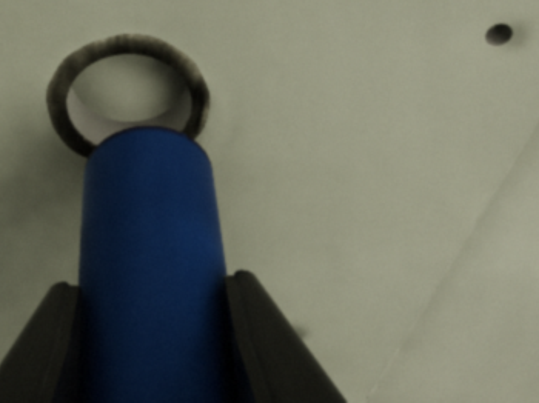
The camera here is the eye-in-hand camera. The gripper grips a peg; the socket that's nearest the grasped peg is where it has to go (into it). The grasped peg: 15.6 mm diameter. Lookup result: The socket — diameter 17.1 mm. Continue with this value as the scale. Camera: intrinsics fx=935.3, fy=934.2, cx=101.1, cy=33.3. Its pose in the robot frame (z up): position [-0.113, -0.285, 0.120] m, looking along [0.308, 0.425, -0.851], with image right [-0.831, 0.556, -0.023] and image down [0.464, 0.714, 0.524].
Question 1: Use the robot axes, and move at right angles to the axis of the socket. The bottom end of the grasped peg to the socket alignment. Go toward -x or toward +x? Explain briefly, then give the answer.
Move to the right ≈ -2.3 mm, along [-0.85, 0.53, 0.00]
Move away from the viewer ≈ 1.7 mm, along [0.53, 0.85, 0.00]
x: -2.3 × -0.85 + 1.7 × 0.53 = 2.9 mm
So: +x

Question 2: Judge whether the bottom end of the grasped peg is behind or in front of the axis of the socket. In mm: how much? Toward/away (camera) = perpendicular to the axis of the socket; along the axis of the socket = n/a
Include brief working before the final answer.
Leading end at (147, 175), socket at (128, 106)
Gap along the axis ≈ 16.4 mm
Pushed straight in, it lands at (145, 96)
Its miss has a component of 9.9 px toward the viewer
Scale that way ≈ 5.94 px/mm
Offset = 9.9 / 5.94 = 1.7 mm
So: 1.7 mm in front

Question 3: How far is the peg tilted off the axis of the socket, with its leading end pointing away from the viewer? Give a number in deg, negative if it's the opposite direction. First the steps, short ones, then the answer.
If it were straight, the peg would be seen about 40° from end-on
It's seen about 39° from end-on
Its tail end leans 40 - 39 = 1° toward the viewer, so its leading end points away from the viewer
So: 1

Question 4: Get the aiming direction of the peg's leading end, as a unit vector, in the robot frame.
[0.02, 0.01, -1.00]

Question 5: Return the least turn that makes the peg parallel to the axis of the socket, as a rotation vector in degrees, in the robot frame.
[-1, 1, 0]

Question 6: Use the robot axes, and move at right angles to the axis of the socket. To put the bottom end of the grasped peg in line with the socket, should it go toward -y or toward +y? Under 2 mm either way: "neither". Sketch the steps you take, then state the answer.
Move to the right ≈ -2.3 mm, along [-0.85, 0.53, 0.00]
Move away from the viewer ≈ 1.7 mm, along [0.53, 0.85, 0.00]
y: -2.3 × 0.53 + 1.7 × 0.85 = 0.2 mm
So: neither
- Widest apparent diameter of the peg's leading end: 129 px
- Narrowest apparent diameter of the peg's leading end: 101 px
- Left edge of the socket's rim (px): (65, 107)
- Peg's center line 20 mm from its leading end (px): (153, 299)
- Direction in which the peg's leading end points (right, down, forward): [0.01, -0.51, 0.86]
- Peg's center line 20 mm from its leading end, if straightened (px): (151, 301)
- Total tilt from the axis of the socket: 1 degree
